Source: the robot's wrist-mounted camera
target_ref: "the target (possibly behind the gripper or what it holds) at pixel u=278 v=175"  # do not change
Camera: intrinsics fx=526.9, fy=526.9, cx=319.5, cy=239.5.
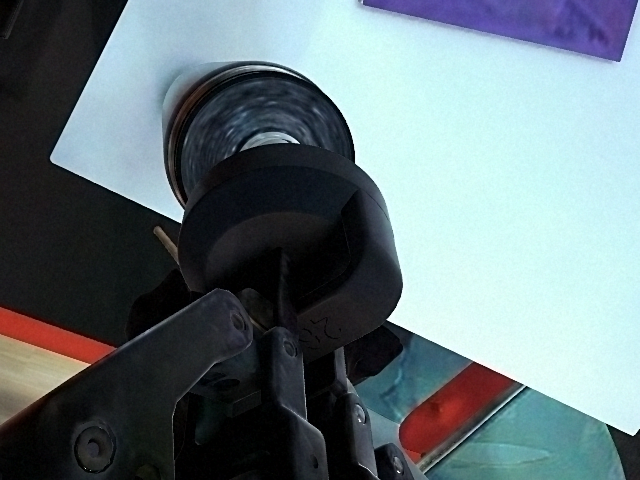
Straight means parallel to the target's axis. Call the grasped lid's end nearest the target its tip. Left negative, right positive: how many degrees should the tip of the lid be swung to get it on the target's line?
-12.0°
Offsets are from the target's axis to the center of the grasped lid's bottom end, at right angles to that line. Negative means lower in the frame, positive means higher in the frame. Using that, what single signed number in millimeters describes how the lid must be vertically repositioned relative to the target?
+18.2 mm
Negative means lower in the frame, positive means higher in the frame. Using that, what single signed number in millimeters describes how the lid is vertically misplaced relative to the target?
-18.2 mm
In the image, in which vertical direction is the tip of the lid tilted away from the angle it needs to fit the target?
Up
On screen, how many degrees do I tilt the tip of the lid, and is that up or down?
20.2°, down
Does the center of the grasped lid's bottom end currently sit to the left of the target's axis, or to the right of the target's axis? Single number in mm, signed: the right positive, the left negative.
-0.9
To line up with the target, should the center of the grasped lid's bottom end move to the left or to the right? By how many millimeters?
0.9 mm right
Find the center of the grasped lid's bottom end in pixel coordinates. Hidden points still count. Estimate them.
(287, 233)
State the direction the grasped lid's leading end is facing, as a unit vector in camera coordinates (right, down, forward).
[-0.05, -0.62, 0.78]
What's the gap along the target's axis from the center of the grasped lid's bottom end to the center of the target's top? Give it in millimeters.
18.2 mm
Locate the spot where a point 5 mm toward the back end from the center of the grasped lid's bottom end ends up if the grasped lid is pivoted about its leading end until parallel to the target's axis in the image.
(290, 237)
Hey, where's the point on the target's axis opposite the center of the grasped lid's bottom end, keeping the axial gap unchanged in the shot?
(289, 185)
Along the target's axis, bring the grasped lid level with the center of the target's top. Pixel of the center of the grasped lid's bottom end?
(277, 220)
